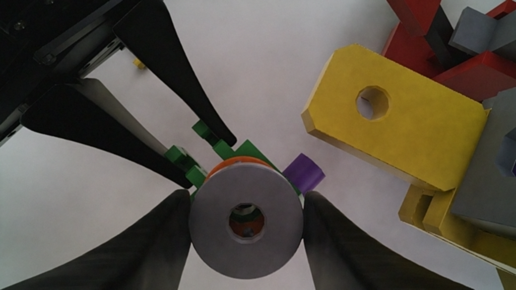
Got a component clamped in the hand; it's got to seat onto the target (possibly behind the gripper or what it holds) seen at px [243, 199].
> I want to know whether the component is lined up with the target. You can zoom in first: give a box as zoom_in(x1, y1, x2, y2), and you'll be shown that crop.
zoom_in(110, 70, 320, 280)
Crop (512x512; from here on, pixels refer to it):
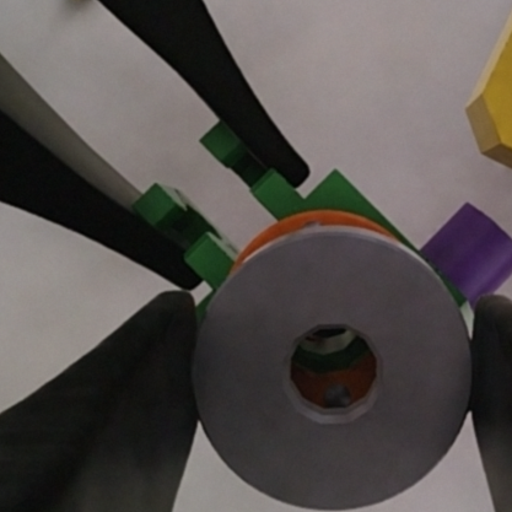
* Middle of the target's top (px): [325, 315]
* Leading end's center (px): [334, 354]
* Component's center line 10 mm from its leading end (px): [333, 372]
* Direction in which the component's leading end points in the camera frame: [-0.02, -0.05, 1.00]
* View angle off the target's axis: 6°
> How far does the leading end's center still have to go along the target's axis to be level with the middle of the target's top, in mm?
Hard to tell when looking along the axis: roughly 0 to 7 mm. A side view would settle it.
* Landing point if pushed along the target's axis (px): [334, 350]
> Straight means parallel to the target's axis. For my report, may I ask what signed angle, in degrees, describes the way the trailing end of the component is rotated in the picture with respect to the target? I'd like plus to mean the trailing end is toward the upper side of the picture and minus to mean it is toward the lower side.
-8°
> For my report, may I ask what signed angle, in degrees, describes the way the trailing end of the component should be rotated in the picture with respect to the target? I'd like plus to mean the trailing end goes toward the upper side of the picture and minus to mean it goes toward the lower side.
+8°
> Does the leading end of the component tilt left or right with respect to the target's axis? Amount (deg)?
0°
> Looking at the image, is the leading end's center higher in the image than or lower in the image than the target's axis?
Lower
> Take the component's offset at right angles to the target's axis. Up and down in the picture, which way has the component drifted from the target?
Down
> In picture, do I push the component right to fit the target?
No
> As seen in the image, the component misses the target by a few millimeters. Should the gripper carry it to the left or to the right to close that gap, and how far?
To the left, 1.8 mm
